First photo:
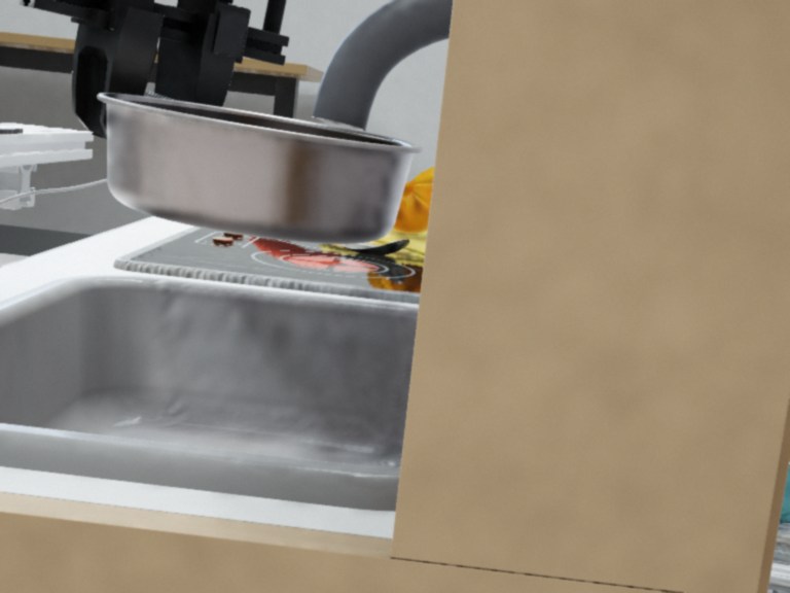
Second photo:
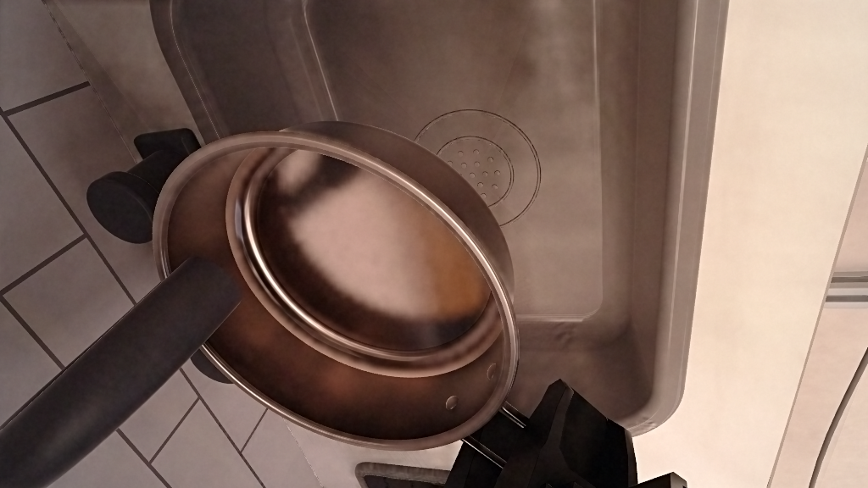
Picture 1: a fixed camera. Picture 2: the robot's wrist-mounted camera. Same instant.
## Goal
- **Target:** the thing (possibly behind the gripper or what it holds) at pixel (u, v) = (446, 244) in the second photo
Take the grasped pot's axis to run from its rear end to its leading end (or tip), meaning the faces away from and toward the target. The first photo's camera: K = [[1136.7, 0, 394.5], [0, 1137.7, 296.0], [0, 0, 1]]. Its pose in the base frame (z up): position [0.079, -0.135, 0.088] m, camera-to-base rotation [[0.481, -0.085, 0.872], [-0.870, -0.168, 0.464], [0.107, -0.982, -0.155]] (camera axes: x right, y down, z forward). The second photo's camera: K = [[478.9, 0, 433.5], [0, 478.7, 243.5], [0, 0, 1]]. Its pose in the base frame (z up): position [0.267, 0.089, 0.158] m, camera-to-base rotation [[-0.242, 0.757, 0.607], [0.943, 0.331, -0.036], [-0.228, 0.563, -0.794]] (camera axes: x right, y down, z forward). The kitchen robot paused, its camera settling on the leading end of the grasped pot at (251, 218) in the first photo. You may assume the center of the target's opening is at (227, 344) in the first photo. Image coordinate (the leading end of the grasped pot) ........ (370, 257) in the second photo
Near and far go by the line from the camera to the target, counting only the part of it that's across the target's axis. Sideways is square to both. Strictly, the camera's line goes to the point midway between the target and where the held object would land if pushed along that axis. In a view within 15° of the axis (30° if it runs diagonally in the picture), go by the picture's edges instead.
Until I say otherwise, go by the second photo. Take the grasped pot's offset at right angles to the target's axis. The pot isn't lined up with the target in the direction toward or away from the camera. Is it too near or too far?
Too near
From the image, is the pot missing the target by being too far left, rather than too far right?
Yes
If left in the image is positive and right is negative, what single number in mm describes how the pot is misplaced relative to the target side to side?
+21.7 mm
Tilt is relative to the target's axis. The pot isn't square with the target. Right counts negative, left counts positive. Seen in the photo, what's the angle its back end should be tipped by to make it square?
-3°
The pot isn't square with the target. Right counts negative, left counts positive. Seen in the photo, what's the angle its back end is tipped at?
3°
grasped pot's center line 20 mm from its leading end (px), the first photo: (260, 152)
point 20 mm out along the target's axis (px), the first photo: (232, 285)
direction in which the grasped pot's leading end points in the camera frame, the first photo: [-0.16, 0.97, 0.18]
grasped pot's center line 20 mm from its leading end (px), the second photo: (340, 301)
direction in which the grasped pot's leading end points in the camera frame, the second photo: [0.28, -0.55, 0.79]
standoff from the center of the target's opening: 45.4 mm
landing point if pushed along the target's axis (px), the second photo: (411, 185)
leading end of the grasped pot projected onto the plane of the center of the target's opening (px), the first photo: (238, 363)
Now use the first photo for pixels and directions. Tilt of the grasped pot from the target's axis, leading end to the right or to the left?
left
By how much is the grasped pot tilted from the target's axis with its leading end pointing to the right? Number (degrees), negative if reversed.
-3
